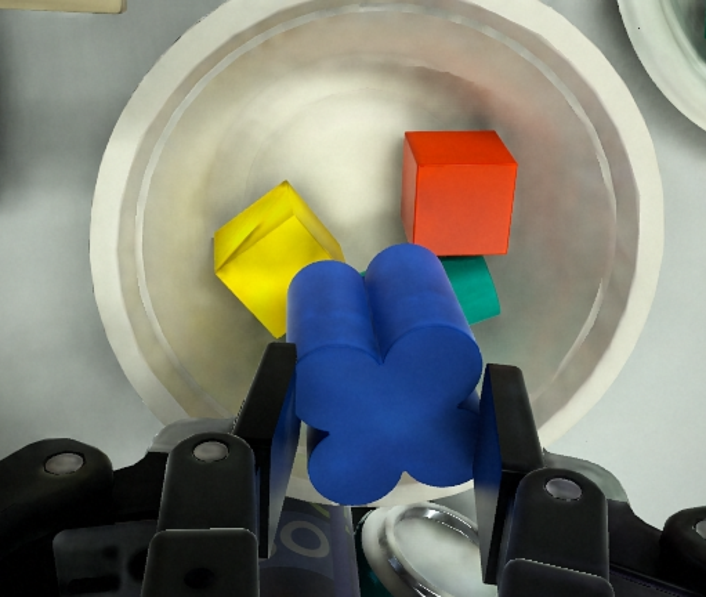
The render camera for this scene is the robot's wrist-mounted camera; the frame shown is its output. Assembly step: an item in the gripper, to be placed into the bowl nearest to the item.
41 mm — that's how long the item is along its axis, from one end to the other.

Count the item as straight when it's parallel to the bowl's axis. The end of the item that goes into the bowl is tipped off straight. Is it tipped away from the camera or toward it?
toward
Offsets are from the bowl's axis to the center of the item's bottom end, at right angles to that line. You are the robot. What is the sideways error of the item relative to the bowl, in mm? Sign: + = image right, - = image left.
-5.7 mm
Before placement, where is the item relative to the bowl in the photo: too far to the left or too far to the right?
It's too far to the left.
